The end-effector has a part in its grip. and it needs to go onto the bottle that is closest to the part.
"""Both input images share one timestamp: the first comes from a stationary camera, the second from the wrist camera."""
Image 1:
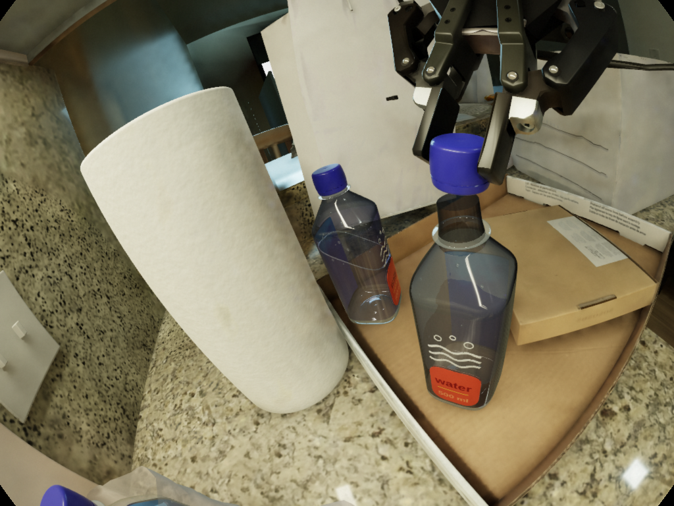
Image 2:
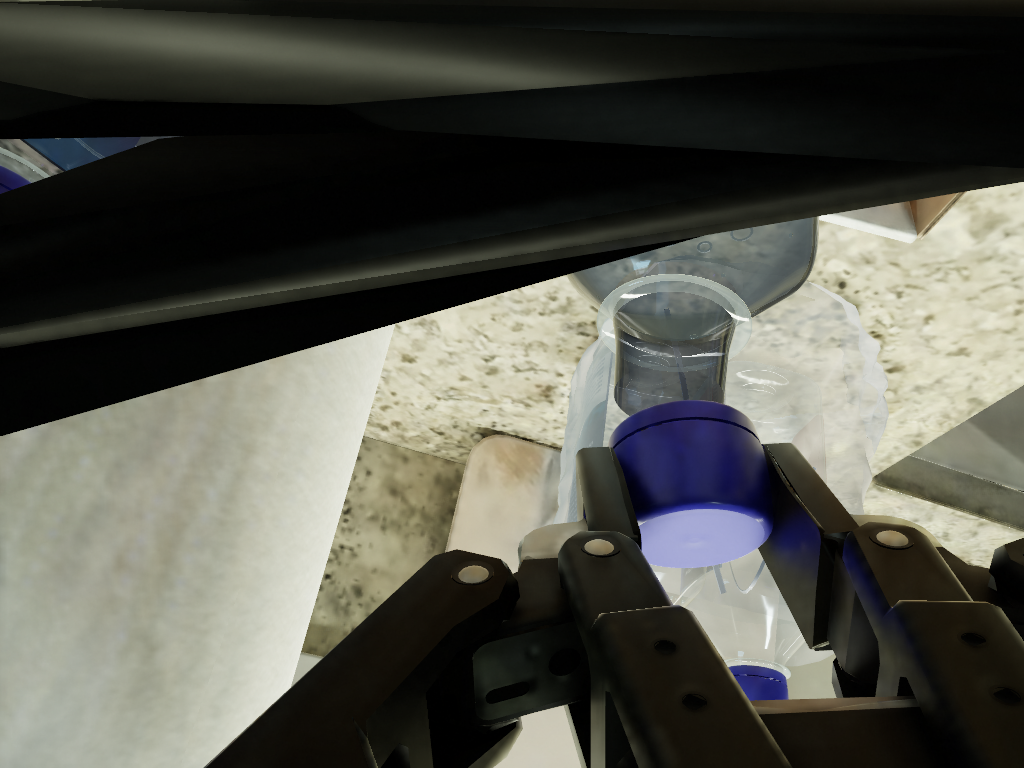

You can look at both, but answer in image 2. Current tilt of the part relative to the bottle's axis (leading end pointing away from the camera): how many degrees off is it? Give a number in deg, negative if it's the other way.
1
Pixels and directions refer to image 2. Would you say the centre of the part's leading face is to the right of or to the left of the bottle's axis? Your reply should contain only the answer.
right
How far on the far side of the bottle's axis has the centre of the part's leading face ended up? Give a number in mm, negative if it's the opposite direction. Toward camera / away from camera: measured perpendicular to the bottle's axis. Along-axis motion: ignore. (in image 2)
-0.4
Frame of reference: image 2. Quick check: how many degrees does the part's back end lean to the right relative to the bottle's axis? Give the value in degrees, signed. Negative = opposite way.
9
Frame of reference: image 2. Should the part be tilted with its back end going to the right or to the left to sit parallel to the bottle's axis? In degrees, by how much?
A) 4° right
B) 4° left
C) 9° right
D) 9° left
D
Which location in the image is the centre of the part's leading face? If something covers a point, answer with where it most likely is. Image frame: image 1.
(460, 182)
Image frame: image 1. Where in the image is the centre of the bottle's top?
(457, 200)
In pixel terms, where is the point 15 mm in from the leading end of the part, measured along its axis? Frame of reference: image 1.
(460, 153)
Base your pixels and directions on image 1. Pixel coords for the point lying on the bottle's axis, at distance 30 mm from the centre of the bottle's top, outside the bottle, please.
(448, 143)
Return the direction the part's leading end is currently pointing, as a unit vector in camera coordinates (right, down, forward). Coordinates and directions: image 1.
[0.19, 0.78, 0.60]
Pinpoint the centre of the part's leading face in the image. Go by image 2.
(680, 439)
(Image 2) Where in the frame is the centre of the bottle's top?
(668, 398)
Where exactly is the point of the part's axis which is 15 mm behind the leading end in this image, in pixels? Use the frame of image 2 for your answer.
(689, 507)
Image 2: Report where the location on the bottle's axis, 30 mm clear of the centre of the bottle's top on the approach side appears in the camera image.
(659, 532)
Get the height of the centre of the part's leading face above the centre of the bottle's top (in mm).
9.8
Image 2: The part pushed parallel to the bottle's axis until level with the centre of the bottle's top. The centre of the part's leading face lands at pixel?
(683, 397)
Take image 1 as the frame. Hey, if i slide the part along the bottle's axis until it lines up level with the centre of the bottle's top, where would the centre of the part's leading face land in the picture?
(463, 200)
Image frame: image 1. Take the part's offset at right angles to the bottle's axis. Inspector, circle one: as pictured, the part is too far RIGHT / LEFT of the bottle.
Right
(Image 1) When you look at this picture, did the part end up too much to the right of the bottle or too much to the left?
right
